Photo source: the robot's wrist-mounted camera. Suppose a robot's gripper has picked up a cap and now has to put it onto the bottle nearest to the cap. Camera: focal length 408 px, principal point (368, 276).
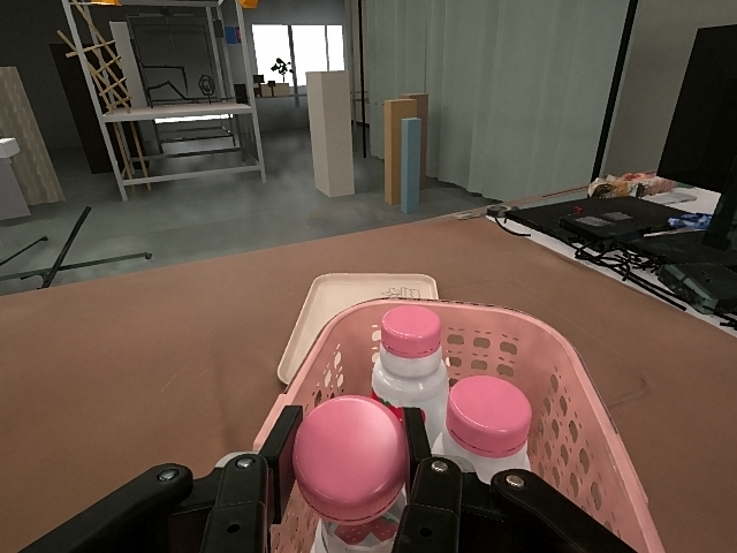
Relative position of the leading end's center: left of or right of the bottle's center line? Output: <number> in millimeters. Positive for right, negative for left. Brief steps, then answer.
Leading end at (351, 464), bottle at (364, 504)
Gap along the axis ≈ 19.6 mm
Pushed straight on, it lands at (353, 499)
Its miss has a component of 10.5 px left
Scale that way ≈ 2.59 px/mm
Offset = 10.5 / 2.59 = 4.1 mm
Answer: -4.1
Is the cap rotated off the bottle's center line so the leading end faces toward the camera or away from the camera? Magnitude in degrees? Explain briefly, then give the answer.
If it were straight, the cap would be seen about 39° from end-on
It's seen about 25° from end-on
Its back end leans 39 - 25 = 14° toward the camera, so its leading end points away from the camera
Answer: Away, 14 deg
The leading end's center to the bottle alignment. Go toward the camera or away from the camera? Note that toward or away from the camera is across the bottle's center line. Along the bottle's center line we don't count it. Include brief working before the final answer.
Leading end at (351, 464), bottle at (364, 504)
Gap along the axis ≈ 19.6 mm
Pushed straight on, it lands at (353, 499)
Its miss has a component of 6.1 px away from the camera
Scale that way ≈ 2.44 px/mm
Offset = 6.1 / 2.44 = 2.5 mm
Answer: Toward
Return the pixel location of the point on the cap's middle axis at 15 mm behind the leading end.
(349, 444)
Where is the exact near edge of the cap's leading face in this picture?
(354, 525)
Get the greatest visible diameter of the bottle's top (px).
90 px
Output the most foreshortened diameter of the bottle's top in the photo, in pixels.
84 px
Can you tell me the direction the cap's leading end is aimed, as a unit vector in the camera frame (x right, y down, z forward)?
[0.01, 0.76, 0.65]
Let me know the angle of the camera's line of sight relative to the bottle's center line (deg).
34 deg
